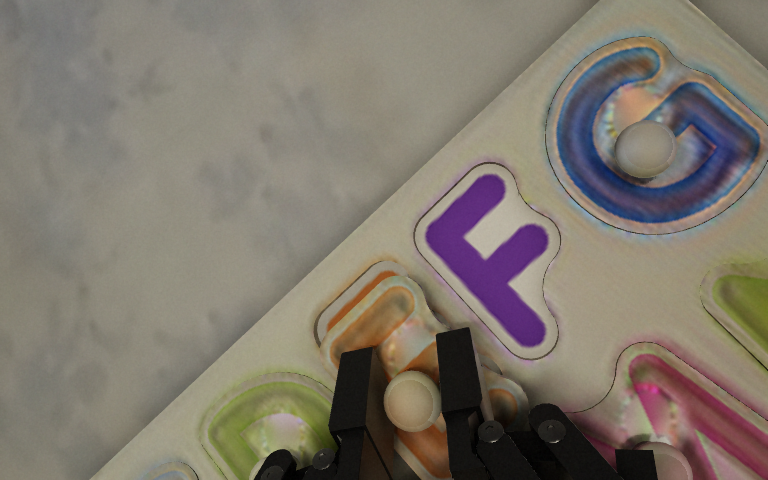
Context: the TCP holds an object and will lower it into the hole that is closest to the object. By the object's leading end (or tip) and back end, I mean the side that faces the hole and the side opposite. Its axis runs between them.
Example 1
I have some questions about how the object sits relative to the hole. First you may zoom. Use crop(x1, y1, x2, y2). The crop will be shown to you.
crop(190, 40, 630, 480)
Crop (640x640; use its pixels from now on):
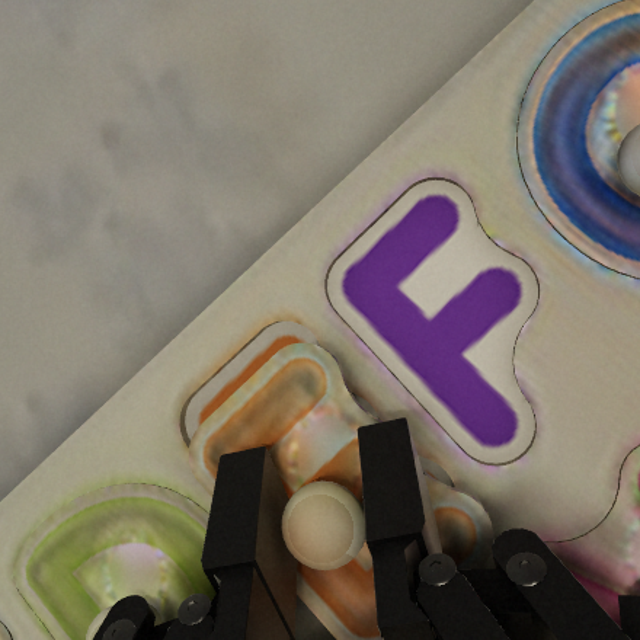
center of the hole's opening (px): (311, 459)
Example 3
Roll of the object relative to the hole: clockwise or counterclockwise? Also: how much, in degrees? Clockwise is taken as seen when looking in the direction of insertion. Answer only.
counterclockwise, 1 deg
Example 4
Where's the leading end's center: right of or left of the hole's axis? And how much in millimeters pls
right, 5.6 mm
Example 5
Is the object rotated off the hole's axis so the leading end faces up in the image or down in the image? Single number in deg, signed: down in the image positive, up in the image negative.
3
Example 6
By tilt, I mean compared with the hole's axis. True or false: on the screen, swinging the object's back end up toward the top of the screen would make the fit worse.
True
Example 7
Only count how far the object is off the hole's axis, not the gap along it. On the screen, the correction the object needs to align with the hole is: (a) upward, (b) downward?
(a) upward
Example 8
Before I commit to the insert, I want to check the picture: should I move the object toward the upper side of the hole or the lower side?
Move it toward the upper side in the picture.
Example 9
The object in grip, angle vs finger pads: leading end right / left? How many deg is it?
0 deg
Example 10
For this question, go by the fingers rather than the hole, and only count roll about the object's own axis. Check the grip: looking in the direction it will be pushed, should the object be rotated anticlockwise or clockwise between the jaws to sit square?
It should be rotated clockwise between the jaws.
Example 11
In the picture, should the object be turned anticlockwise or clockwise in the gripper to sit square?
clockwise
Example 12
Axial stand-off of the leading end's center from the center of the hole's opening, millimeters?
Unclear when looking along the axis: about 0 to 14 mm. A side view would help.
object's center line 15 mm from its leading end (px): (320, 505)
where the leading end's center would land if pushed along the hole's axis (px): (344, 480)
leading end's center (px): (336, 490)
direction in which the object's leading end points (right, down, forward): [0.22, 0.11, 0.97]
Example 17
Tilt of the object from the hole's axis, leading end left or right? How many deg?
0 deg
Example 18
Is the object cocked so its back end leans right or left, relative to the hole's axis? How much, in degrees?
0 deg
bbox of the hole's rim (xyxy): [163, 301, 475, 623]
